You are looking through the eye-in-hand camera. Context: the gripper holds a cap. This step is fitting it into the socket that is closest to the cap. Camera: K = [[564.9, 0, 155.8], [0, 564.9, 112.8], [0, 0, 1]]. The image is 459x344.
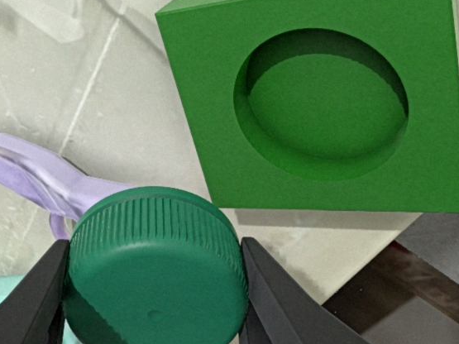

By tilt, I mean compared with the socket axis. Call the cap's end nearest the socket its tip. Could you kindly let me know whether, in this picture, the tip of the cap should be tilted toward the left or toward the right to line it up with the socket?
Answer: The tip should be tilted toward the right.
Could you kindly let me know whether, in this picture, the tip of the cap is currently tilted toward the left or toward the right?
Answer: The tip is tilted toward the left.
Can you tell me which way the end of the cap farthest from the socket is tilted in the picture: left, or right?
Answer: Right
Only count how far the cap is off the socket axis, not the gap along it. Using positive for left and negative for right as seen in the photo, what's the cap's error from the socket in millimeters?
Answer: +16.8 mm
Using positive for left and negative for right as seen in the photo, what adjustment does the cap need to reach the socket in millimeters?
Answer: -16.8 mm
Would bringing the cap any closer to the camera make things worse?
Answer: No
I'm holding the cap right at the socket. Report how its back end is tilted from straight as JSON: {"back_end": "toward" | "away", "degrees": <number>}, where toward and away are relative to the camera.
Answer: {"back_end": "toward", "degrees": 11}
